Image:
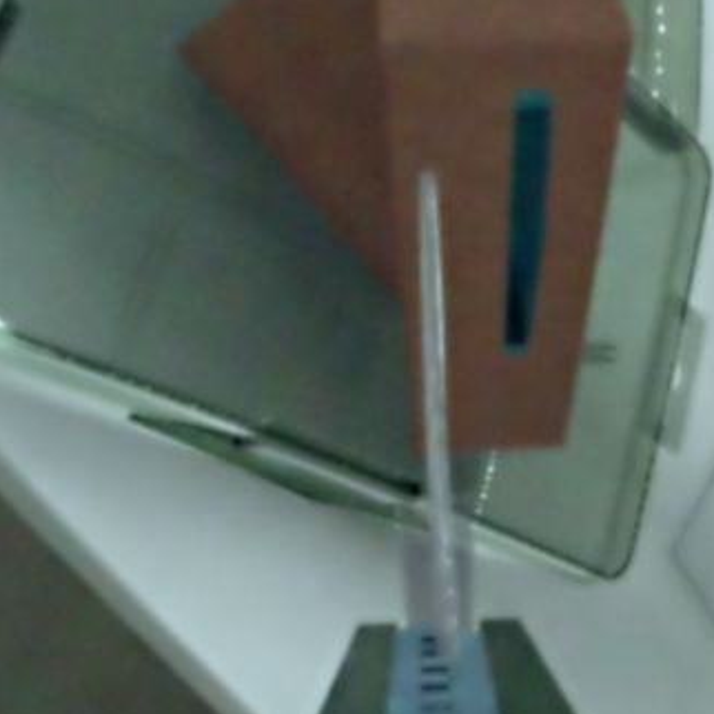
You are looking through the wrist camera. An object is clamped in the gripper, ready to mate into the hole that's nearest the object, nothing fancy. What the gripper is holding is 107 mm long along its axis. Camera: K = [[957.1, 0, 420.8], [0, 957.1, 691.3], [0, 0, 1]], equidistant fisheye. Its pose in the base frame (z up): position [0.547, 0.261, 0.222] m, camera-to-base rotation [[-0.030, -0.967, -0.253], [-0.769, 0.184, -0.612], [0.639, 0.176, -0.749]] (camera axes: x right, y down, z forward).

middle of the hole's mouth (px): x=525, y=240
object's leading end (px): x=435, y=324
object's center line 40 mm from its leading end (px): x=452, y=557
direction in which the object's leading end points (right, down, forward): [-0.04, -0.89, 0.46]
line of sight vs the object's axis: 41°
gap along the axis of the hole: 19.0 mm
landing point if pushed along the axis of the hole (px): x=428, y=228
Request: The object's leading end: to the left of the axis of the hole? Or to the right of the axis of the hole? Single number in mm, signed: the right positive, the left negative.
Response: -14.4
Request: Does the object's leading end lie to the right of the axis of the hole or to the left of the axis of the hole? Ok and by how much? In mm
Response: left, 14.4 mm
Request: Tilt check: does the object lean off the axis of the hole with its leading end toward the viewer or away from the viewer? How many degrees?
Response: away, 10°
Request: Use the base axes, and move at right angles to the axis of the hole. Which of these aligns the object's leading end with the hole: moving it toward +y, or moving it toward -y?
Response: -y
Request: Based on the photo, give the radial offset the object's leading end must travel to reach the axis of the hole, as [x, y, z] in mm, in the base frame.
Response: [-1.4, -13.2, 7.3]
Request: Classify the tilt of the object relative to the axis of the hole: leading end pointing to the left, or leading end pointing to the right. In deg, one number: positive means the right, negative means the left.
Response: -1
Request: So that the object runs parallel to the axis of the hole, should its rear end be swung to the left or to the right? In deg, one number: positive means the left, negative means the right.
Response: 1
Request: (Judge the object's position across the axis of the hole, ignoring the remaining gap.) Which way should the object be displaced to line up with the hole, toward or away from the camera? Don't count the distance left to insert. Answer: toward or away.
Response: away
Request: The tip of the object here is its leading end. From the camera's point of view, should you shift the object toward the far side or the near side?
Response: The far side
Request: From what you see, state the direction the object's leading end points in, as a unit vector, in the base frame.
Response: [0.74, -0.42, -0.53]
